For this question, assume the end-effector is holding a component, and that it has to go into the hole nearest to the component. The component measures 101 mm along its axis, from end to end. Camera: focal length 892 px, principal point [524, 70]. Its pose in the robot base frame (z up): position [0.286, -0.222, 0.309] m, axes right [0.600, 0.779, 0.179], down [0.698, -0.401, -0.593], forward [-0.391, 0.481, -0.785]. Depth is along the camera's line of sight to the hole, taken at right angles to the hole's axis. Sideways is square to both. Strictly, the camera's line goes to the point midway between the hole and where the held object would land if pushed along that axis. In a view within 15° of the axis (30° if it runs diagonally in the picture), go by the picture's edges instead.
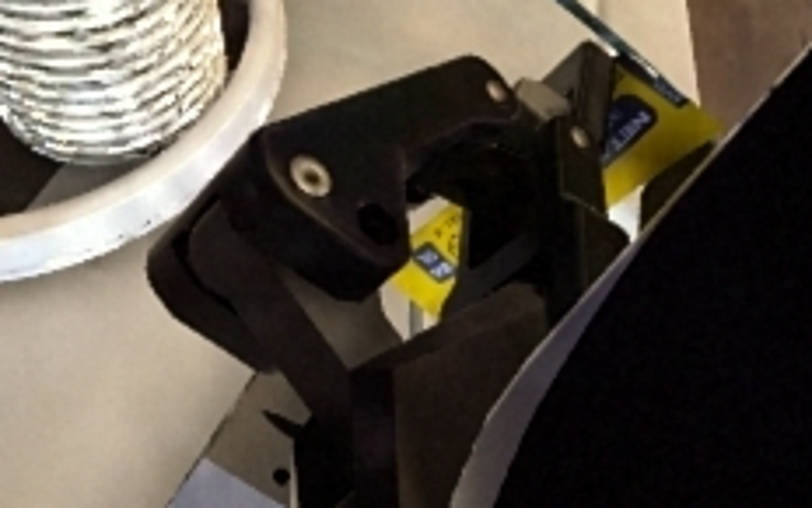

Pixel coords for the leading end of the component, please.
[412, 299]

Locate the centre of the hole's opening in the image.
[303, 436]

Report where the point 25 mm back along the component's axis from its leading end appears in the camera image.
[468, 254]

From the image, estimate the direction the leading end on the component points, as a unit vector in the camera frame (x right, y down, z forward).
[-0.65, 0.59, 0.48]

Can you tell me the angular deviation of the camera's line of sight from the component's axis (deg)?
47

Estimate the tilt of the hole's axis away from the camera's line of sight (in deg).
38

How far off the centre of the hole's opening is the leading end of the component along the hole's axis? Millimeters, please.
67.8 mm

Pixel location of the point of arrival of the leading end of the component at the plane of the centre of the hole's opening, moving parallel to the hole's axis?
[305, 431]

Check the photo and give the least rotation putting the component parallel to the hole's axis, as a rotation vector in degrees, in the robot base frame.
[2, -8, 5]

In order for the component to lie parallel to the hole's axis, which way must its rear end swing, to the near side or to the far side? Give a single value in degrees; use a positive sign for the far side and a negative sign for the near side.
2

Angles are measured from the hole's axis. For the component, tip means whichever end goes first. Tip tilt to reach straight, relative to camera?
2° toward the camera.

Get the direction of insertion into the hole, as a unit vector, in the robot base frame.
[0.00, -0.49, -0.87]

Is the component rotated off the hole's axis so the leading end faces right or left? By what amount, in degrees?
9° left

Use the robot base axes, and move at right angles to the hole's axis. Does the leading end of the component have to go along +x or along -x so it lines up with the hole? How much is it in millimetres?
0.9 mm +x
